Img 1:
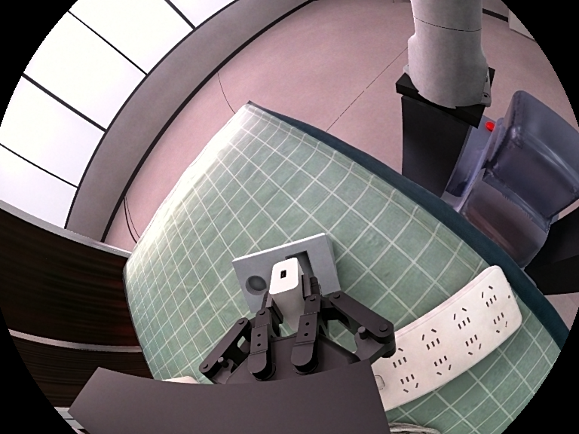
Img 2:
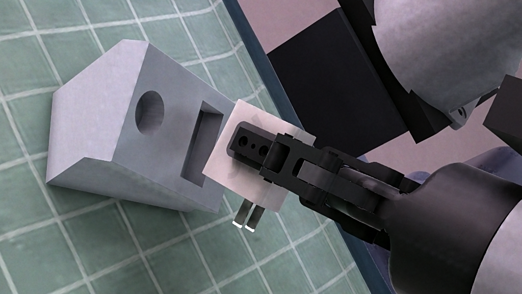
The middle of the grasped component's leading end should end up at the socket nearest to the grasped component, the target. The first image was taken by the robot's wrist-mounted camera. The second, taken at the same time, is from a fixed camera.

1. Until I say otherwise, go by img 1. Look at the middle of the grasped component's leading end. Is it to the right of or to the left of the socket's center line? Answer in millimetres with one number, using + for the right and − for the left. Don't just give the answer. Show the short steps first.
Leading end at (293,278), socket at (301,273)
Gap along the axis ≈ 24.1 mm
Pushed straight in, it lands at (294,272)
Its miss has a component of 7.6 px to the left
Scale that way ≈ 0.86 px/mm
Offset = 7.6 / 0.86 = 8.8 mm
=> -8.8

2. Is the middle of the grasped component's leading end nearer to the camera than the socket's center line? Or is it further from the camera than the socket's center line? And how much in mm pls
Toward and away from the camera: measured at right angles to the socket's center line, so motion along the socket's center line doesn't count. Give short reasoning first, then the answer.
Img 1: leading end at (293,278), socket at (301,273)
Img 2: leading end at (229,139), socket at (202,144)
Let g be the gap along the axis, d the offset away from img 1's camera, and s the offset to the right in img 1
s ≈ -8.8 mm
In img 1 it looks 5.4 mm out along the axis: 0.29 g + 0.95 d + 0.06 s = 5.4
In img 2 it looks 15.5 mm out along the axis: 0.81 g - 0.28 d + 0.51 s = 15.5
Solving: g = 24.3 mm, d = -1.2 mm
=> nearer, 1.2 mm

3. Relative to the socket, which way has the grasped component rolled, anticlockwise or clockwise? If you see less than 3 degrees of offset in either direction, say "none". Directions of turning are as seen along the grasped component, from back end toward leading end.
anticlockwise

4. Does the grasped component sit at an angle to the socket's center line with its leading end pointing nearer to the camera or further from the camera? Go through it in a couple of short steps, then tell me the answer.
Leading end at (293,278)
50 mm back along its center line: (294,311)
If it were straight, that would be at (292,297)
The difference has a component of 14.9 px further from the camera
At about 1.05 px/mm, that's 14.9 / 1.05 = 14.2 mm
Its back end leans asin(14.2 / 50) = 16° that way, so its leading end points nearer to the camera
=> nearer
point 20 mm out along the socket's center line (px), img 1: (302,278)
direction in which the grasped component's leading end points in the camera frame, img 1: [0.01, -0.31, 0.95]
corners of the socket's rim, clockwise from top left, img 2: (202,100), (223,114), (202,188), (179,176)
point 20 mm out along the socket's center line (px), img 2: (228,148)
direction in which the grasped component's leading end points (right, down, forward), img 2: [-0.70, -0.37, 0.61]
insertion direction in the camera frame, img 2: [-0.84, -0.13, 0.52]
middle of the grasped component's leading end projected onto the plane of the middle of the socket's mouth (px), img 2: (197,134)

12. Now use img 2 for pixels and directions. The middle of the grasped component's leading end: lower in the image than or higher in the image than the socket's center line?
higher

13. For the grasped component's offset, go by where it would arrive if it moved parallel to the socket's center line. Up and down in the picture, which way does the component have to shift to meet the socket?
Down

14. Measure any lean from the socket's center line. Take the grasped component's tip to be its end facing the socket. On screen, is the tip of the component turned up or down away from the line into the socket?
up

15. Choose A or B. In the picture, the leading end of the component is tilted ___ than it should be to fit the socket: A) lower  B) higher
B
